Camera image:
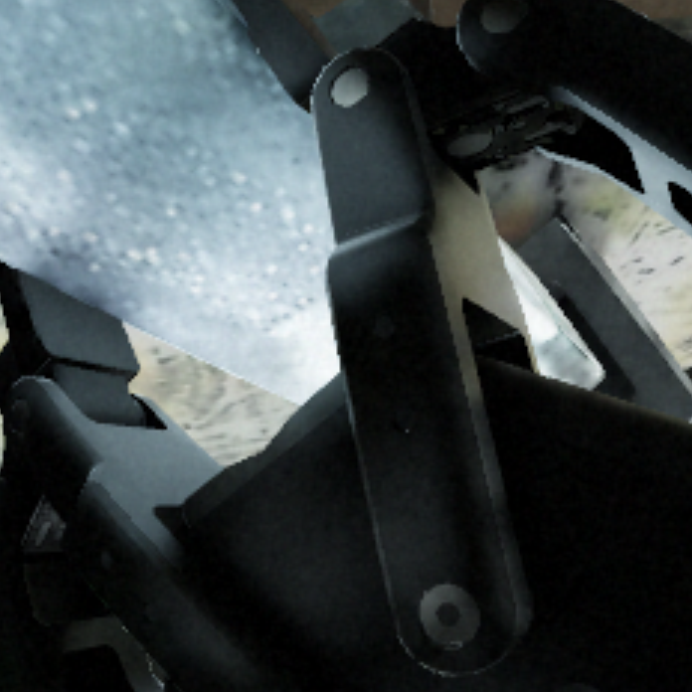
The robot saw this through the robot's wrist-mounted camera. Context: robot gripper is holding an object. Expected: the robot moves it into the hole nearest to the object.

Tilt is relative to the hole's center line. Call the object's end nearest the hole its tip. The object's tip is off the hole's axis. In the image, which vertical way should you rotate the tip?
Up

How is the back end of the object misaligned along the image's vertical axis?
Tilted up

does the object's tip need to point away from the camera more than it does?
yes
